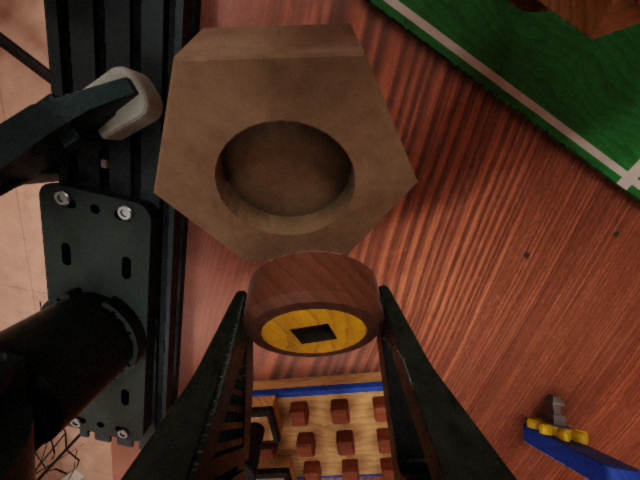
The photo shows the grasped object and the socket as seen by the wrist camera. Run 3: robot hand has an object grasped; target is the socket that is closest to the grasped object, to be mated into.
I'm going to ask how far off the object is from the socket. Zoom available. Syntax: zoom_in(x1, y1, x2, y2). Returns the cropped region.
zoom_in(130, 0, 510, 380)
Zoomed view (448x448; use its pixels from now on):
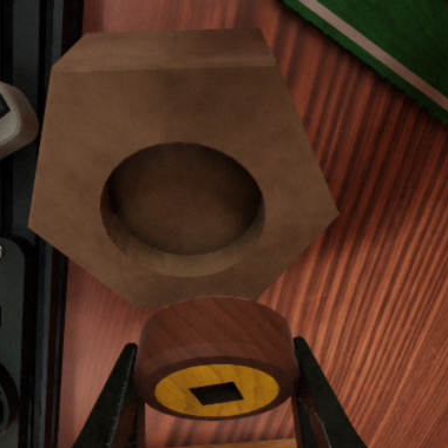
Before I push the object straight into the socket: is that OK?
No. Shift the object 11 mm left and 31 mm to the near side. Then push it straight in.
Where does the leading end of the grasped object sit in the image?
[216, 338]
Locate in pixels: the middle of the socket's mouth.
[184, 221]
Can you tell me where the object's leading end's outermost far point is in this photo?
[213, 371]
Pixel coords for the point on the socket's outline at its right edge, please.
[264, 223]
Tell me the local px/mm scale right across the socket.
3.1
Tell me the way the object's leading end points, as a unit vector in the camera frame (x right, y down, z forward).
[-0.03, -0.75, 0.66]
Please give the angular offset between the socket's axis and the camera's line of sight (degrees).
38°
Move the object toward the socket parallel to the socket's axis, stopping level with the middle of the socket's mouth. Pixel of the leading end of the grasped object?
[214, 285]
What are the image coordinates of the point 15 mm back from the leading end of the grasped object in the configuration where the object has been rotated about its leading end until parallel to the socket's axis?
[217, 378]
